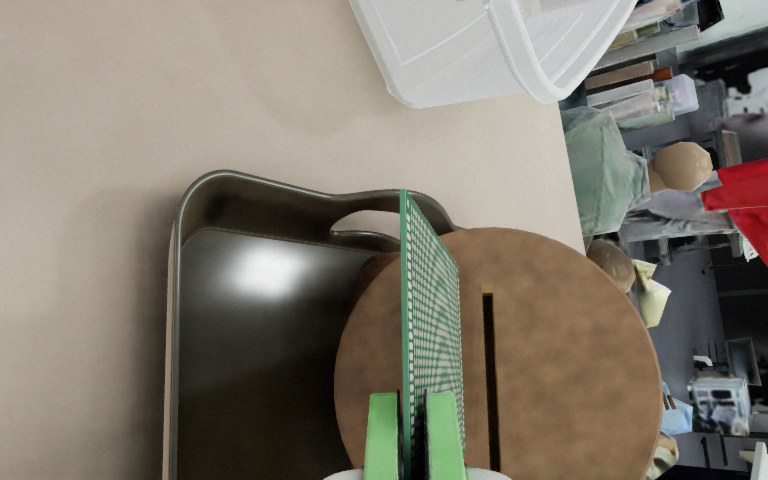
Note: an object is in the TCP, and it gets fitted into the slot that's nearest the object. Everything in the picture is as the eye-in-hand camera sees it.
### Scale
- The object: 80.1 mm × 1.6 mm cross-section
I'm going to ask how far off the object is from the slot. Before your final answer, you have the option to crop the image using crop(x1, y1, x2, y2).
crop(310, 70, 720, 480)
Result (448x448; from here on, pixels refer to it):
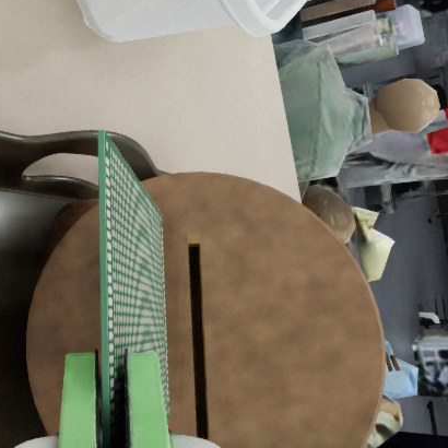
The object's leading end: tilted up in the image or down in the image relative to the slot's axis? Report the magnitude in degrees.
down, 2°
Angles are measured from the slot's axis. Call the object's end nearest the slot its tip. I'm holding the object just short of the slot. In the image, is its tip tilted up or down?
Down
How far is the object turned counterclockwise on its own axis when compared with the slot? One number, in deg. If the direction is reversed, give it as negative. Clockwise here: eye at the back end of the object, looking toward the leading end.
0
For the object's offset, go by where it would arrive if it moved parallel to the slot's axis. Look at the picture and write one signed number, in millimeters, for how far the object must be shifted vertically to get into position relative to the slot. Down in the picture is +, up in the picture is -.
+13.3 mm
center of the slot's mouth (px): (198, 345)
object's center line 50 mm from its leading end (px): (146, 309)
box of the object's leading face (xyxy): [158, 214, 169, 417]
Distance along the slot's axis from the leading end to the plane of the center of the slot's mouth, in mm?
Can't tell exactly when looking along the axis: probably 0 to 26 mm. A side view would settle it.
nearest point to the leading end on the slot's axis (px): (199, 346)
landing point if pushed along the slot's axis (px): (164, 311)
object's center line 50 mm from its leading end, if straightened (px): (161, 314)
